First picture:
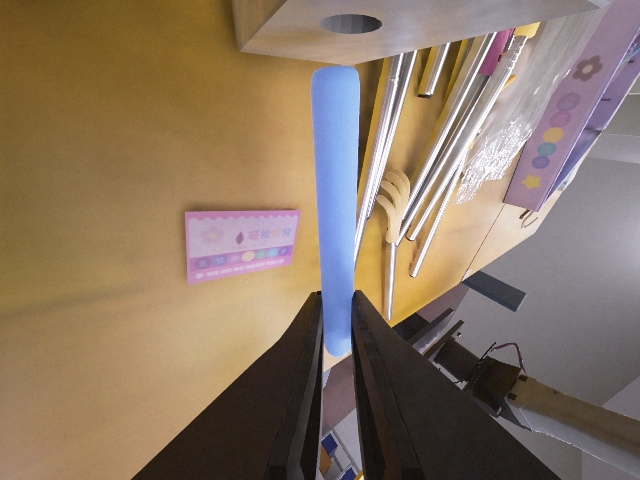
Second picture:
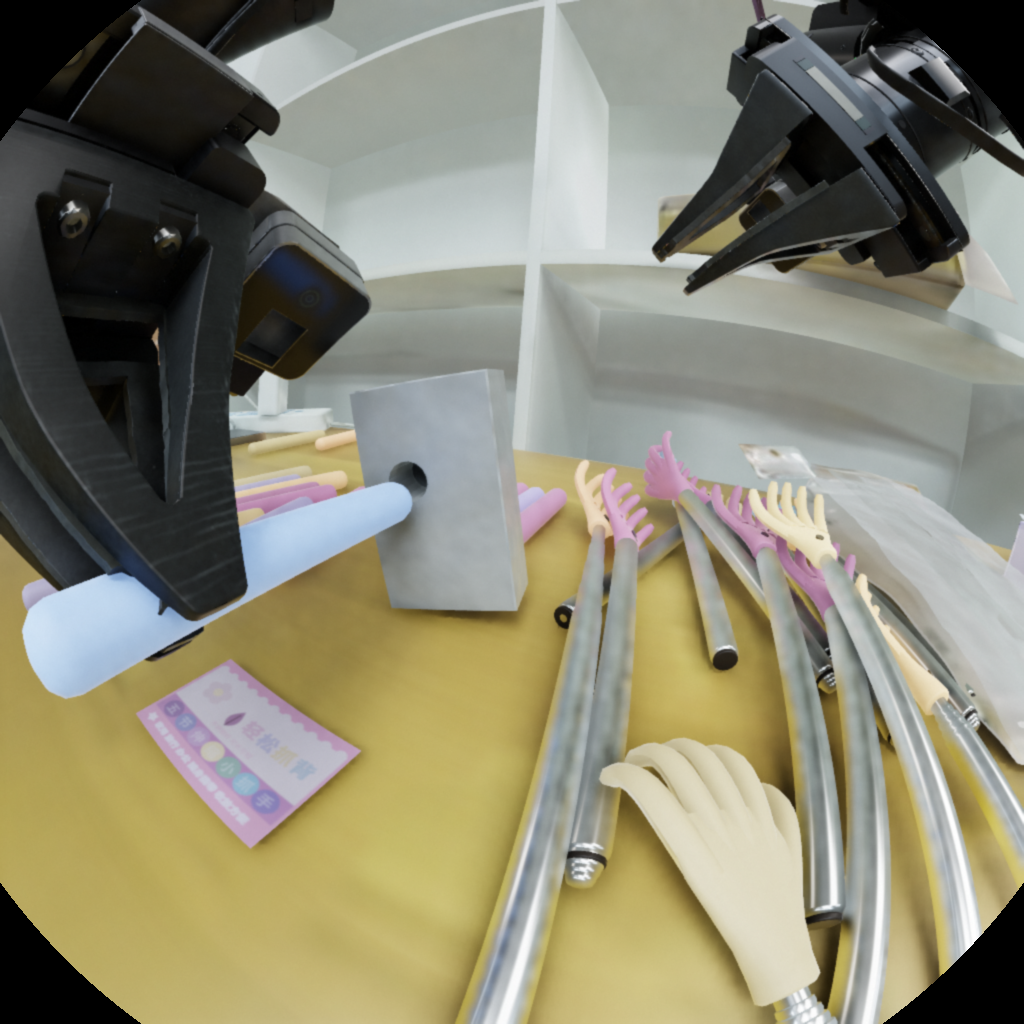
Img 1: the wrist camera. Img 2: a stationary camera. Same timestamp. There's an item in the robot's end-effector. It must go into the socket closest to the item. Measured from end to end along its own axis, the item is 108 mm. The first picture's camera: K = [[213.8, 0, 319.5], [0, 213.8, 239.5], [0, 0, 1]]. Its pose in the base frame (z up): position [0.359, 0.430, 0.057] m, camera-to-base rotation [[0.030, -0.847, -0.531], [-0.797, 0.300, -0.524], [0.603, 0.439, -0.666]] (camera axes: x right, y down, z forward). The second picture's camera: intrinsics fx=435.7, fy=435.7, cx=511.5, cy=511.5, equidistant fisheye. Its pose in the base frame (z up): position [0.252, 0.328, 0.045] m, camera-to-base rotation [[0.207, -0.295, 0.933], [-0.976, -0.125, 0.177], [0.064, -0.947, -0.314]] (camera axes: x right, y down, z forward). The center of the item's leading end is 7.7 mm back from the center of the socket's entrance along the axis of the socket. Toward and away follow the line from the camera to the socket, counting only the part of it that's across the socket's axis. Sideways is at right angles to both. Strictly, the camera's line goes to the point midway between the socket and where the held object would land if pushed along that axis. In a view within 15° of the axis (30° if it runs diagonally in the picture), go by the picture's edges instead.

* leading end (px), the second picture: (395, 501)
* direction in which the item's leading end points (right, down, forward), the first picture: [-0.05, -0.89, -0.46]
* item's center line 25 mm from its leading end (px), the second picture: (354, 517)
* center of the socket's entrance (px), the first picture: (350, 25)
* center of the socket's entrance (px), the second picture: (407, 482)
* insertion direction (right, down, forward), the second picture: [0.21, -0.29, 0.93]
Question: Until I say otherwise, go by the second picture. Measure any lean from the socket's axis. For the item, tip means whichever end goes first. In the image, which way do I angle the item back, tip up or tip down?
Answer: Tip up
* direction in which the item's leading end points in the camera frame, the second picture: [0.19, -0.19, 0.96]
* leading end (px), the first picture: (334, 71)
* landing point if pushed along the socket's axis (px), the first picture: (336, 28)
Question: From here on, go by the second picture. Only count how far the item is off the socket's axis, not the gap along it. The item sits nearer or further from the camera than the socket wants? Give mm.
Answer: Further, 3 mm.
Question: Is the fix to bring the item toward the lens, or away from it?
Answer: Toward the lens, 3 mm.
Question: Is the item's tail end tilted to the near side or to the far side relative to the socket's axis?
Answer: near side
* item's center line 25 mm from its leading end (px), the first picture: (335, 173)
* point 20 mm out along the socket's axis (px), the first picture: (342, 127)
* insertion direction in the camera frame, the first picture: [0.03, -0.85, -0.53]
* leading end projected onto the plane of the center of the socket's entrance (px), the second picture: (406, 494)
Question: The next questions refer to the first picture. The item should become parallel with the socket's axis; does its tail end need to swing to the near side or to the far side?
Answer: far side
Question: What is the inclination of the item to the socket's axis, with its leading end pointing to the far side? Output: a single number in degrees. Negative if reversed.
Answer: 4
